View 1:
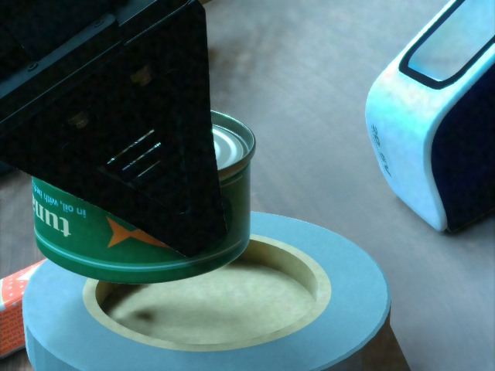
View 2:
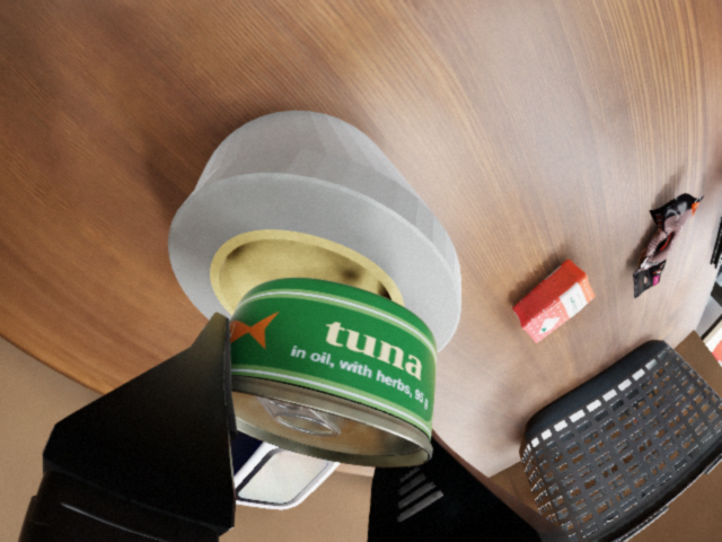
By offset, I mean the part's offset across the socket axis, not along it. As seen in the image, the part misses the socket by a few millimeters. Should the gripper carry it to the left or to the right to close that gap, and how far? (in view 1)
To the right, 21.6 mm
